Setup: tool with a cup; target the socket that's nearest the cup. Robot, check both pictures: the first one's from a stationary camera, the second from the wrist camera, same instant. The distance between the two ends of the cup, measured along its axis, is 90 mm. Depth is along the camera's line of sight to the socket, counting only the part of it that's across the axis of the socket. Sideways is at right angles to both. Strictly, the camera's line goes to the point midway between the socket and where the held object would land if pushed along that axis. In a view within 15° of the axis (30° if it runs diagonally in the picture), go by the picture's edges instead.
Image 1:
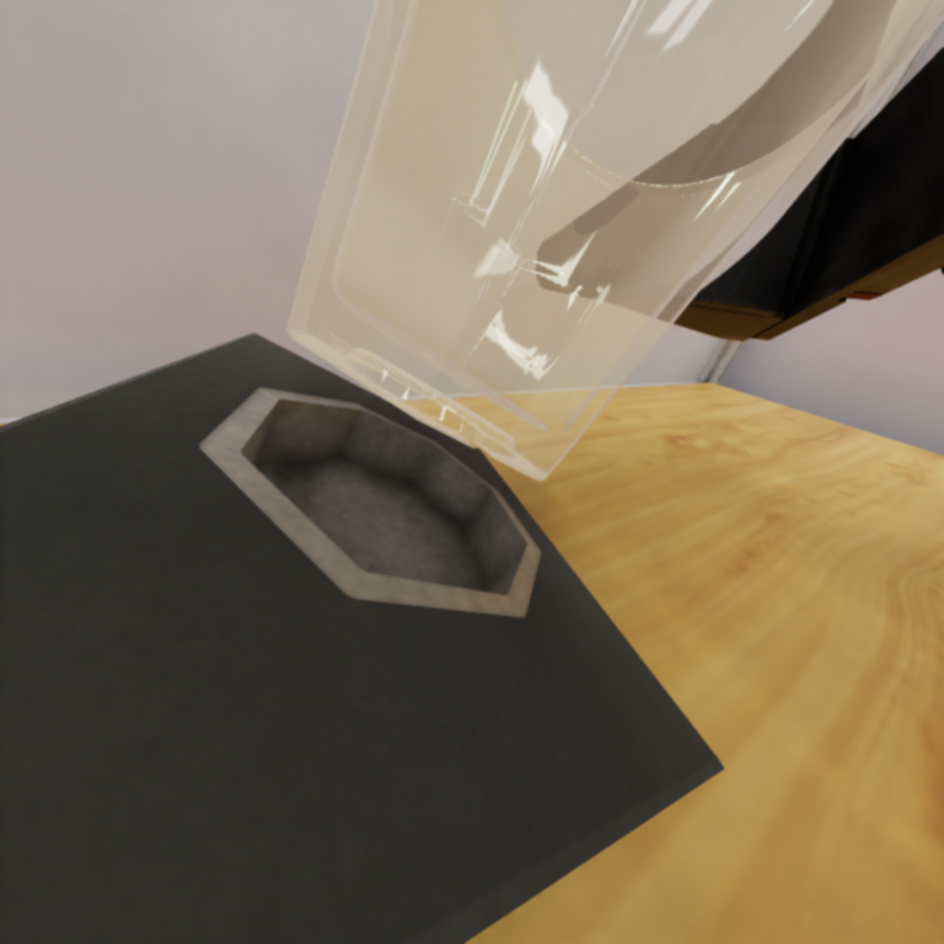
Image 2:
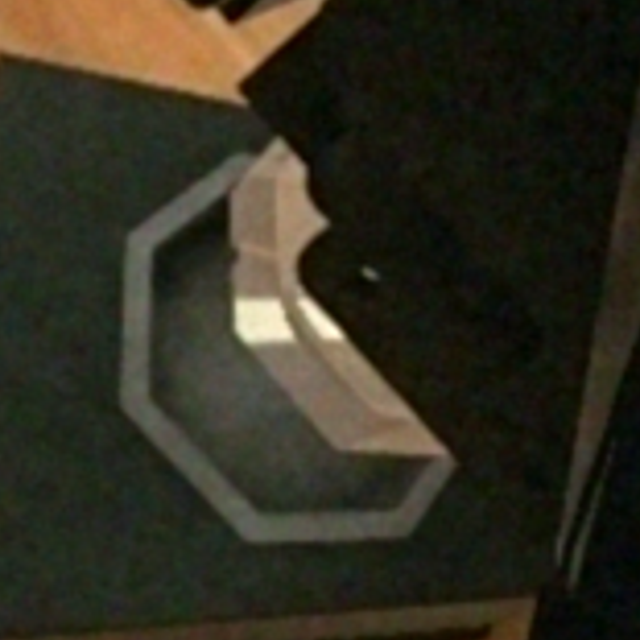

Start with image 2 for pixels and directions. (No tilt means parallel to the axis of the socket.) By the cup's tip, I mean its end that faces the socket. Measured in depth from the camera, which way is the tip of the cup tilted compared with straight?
Toward the camera
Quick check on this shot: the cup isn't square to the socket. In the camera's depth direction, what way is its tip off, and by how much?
Toward the camera, 5°
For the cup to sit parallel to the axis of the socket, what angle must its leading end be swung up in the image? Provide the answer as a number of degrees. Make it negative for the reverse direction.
-3
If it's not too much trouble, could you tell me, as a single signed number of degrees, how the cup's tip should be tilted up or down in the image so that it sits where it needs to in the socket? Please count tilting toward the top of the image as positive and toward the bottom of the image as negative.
-3°
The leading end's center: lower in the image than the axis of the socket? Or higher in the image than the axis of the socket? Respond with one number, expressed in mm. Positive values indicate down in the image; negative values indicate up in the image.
-0.2
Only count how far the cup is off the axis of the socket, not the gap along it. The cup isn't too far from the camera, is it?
Yes, it is.
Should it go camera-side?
Yes.
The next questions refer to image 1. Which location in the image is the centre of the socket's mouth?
[414, 477]
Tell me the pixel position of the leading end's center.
[435, 409]
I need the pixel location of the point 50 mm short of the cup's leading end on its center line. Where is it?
[549, 200]
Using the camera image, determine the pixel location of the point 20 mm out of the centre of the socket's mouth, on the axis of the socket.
[455, 412]
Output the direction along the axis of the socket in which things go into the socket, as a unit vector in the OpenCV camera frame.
[-0.55, 0.79, 0.28]
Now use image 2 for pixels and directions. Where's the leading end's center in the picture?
[378, 286]
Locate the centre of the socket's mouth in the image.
[318, 334]
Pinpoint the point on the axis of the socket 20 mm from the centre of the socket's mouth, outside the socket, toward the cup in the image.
[368, 295]
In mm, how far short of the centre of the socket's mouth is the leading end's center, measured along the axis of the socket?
17.6 mm
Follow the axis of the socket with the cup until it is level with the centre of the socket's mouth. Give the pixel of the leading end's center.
[334, 320]
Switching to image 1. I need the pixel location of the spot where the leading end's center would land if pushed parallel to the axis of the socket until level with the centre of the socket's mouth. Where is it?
[401, 466]
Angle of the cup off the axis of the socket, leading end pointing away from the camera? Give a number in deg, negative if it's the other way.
-5
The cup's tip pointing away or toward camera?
toward
